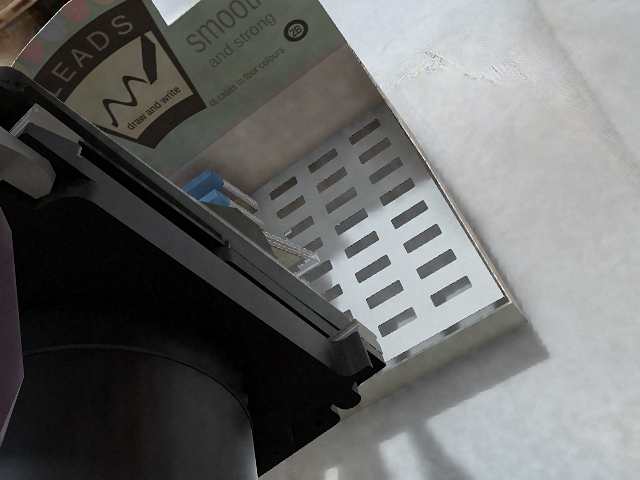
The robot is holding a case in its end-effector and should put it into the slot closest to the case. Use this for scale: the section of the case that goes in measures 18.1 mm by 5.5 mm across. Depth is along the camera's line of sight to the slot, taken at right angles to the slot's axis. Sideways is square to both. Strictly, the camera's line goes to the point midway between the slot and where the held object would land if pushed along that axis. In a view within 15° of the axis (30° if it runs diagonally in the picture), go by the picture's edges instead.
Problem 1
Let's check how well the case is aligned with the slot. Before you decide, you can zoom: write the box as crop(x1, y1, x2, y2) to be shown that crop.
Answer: crop(250, 210, 350, 310)
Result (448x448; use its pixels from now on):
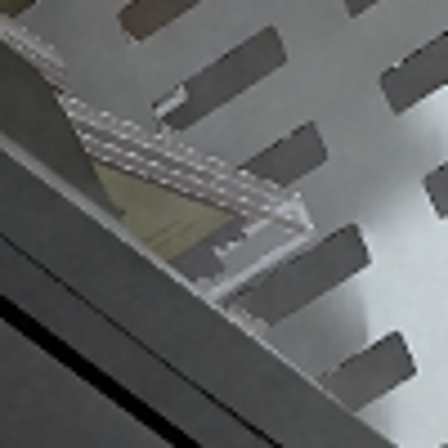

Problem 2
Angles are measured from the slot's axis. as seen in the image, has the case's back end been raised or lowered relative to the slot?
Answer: it's been lowered.

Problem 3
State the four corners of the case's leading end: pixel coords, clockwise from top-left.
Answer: [170, 278], [303, 193], [321, 236], [187, 321]

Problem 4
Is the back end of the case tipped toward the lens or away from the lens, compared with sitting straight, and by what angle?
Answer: Toward the lens, 5°

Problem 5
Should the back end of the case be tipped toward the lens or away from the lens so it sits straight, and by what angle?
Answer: Away from the lens, 5°

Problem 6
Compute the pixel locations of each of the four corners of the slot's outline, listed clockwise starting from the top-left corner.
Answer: [222, 303], [355, 218], [374, 263], [238, 348]

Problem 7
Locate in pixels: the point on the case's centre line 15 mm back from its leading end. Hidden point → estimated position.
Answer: [168, 230]

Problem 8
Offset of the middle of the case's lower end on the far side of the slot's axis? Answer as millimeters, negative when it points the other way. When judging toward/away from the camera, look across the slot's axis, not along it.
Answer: 3.8

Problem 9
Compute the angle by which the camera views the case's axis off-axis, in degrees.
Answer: 33 degrees

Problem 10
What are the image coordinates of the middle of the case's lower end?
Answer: [244, 257]

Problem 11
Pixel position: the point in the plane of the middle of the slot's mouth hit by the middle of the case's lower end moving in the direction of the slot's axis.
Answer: [269, 273]

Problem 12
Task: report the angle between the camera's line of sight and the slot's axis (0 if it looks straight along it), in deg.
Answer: 36 degrees

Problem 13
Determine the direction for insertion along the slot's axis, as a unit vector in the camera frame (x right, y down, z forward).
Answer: [0.50, 0.36, 0.79]

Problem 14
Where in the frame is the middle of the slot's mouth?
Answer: [297, 283]
